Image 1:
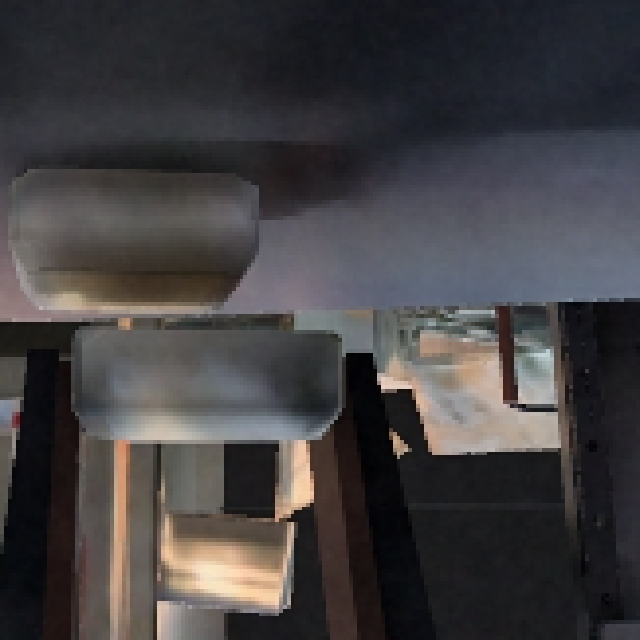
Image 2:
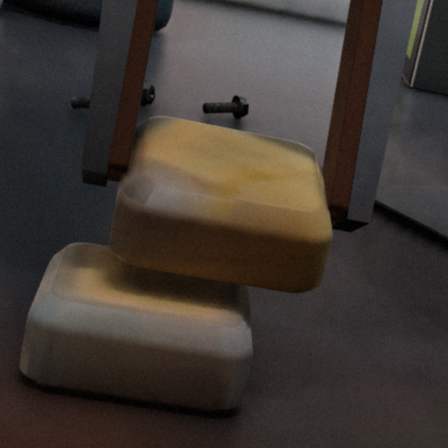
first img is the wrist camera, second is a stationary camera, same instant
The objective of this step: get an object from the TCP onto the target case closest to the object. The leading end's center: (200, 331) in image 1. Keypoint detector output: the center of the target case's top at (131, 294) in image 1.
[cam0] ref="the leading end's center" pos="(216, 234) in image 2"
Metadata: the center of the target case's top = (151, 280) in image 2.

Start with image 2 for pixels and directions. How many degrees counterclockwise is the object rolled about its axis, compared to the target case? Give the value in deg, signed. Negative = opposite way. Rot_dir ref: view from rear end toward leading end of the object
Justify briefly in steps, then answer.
Across its leading end, its midline runs from (114, 215) to (315, 251)
Matched to the target case, that would run from (114, 214) to (315, 252)
So it's rolled about 1° counterclockwise
Answer: 1
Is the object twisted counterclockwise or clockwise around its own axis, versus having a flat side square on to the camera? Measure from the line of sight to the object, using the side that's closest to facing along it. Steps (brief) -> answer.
Across its leading end, its midline runs from (114, 215) to (315, 251)
Square to the camera, that would run from (115, 212) to (315, 255)
So it's rolled about 5° counterclockwise
Answer: Counterclockwise
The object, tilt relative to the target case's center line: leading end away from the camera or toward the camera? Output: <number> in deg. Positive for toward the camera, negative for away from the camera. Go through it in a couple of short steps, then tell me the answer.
If it were straight, the object would be seen about 73° from end-on
It's seen about 64° from end-on
Its rear end leans 73 - 64 = 9° toward the camera, so its leading end points away from the camera
Answer: -9
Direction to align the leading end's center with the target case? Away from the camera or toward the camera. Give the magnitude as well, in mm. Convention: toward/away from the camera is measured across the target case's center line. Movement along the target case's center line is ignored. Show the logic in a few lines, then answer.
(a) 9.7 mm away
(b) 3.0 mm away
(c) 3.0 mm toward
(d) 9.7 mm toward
Image 2: leading end at (216, 234), target case at (151, 280)
Image 1: leading end at (200, 331), target case at (131, 294)
Let g be the gap along the axis, d the offset away from image 2's camera, and s the offset to the right in image 2
s ≈ 8.8 mm
In image 2 it looks 9.5 mm out along the axis: 0.94 g + 0.33 d - 0.01 s = 9.5
In image 1 it looks 4.8 mm out along the axis: 0.98 g - 0.21 d + 0.02 s = 4.8
Solving: g = 6.8 mm, d = 9.7 mm
Answer: d
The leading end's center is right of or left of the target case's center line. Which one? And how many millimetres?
Right, 8.8 mm
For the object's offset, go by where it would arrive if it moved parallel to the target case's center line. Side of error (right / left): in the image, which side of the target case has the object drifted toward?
Right
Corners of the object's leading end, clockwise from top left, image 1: (71, 326), (351, 331), (299, 334), (79, 331)
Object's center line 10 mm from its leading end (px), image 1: (199, 405)
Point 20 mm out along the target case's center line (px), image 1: (129, 435)
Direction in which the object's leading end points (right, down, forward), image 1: [0.01, -1.00, 0.09]
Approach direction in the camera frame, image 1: [-0.01, -0.97, 0.25]
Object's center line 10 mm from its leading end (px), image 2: (228, 179)
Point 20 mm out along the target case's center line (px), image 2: (174, 159)
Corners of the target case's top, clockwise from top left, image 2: (66, 235), (243, 267), (246, 331), (42, 296)
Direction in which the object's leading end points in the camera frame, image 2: [-0.25, 0.87, 0.43]
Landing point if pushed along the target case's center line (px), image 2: (208, 272)
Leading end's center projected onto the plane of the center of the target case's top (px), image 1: (200, 282)
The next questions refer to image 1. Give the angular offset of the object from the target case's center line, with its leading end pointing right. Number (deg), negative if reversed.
1
